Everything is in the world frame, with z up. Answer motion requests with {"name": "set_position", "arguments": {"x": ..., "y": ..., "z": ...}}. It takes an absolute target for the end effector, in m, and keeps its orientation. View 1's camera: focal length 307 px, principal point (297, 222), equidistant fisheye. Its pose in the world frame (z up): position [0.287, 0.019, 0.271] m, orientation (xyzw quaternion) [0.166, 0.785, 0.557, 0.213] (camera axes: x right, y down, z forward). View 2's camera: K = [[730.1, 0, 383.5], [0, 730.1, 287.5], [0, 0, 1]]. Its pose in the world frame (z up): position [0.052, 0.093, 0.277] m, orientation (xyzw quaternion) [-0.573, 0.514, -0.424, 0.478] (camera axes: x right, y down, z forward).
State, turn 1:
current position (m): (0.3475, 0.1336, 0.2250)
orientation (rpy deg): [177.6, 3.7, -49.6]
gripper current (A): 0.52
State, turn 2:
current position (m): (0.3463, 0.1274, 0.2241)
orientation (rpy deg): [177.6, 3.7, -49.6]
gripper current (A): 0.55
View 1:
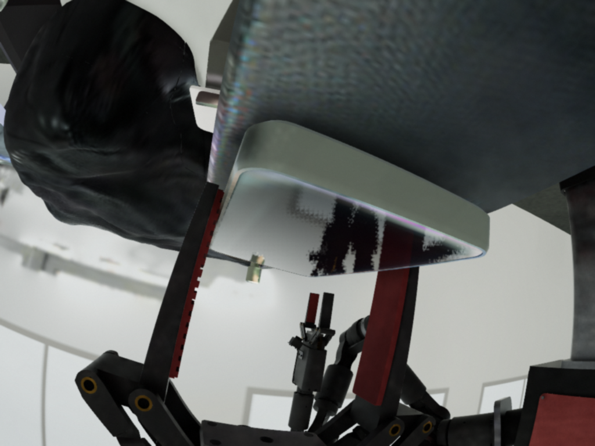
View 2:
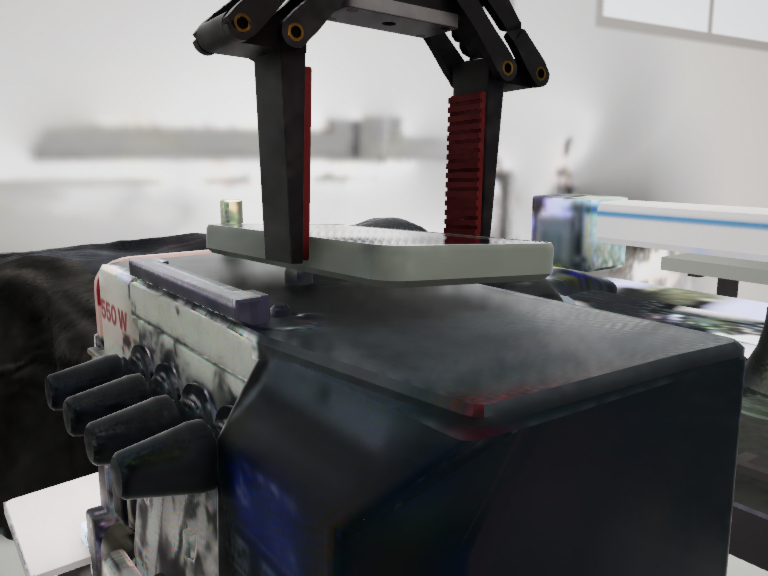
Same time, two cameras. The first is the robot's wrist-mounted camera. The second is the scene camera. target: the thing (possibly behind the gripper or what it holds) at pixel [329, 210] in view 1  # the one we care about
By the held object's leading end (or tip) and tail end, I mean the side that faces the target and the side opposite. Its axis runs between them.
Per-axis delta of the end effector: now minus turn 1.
(-0.0012, -0.0062, -0.0009)
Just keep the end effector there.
{"name": "set_position", "arguments": {"x": 0.3463, "y": 0.1274, "z": 0.2241}}
